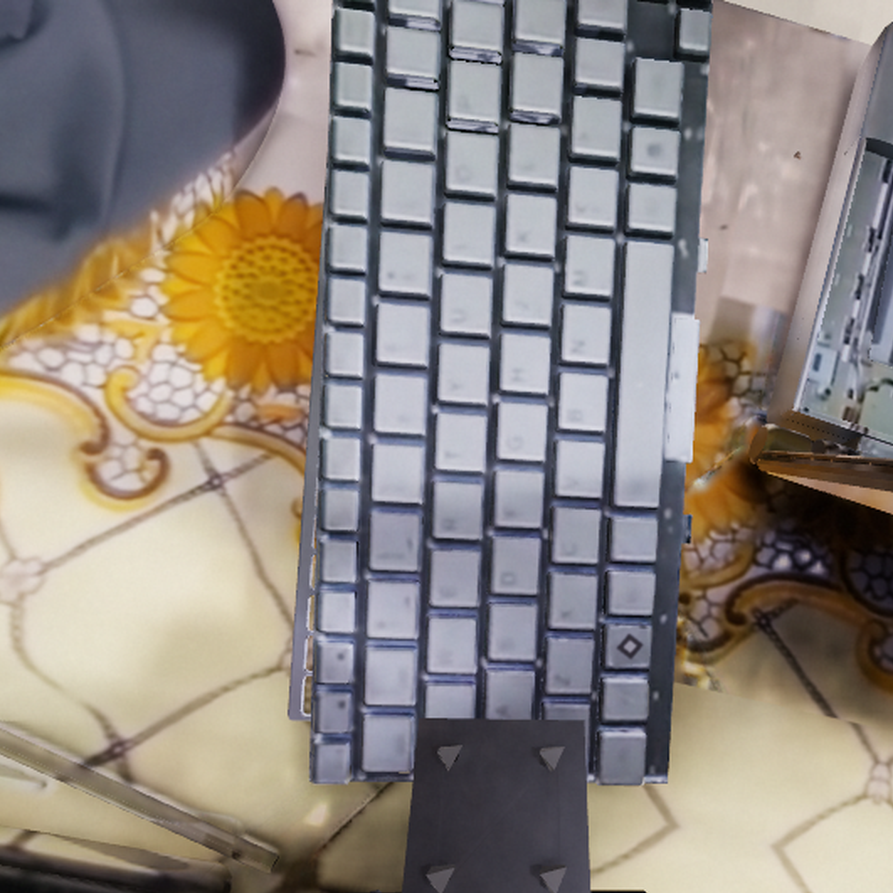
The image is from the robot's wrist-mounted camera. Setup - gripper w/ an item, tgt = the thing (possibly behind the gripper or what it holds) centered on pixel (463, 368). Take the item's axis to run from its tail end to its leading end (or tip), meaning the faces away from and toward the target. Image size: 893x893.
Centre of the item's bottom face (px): (517, 348)
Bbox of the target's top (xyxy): [285, 40, 614, 725]
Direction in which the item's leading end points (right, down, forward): [-0.08, -0.04, 1.00]
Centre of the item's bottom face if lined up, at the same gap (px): (454, 303)
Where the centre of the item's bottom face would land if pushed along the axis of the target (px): (512, 402)
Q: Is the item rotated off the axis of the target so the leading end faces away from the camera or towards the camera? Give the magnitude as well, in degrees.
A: Away, 7.4°
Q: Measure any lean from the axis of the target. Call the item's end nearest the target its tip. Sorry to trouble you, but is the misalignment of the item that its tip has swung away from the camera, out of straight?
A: Yes
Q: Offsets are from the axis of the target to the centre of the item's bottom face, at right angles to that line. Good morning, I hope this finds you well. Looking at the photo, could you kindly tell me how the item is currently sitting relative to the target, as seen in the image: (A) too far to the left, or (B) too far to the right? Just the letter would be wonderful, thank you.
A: B
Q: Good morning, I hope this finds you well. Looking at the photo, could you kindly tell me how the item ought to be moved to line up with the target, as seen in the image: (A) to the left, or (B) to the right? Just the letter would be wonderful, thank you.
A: A
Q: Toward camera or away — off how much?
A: 13.5 mm toward the camera.
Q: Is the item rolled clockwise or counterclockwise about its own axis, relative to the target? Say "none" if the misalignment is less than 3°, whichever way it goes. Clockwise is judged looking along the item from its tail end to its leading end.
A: none
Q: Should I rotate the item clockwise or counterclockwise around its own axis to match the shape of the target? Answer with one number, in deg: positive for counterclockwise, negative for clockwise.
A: 0.4
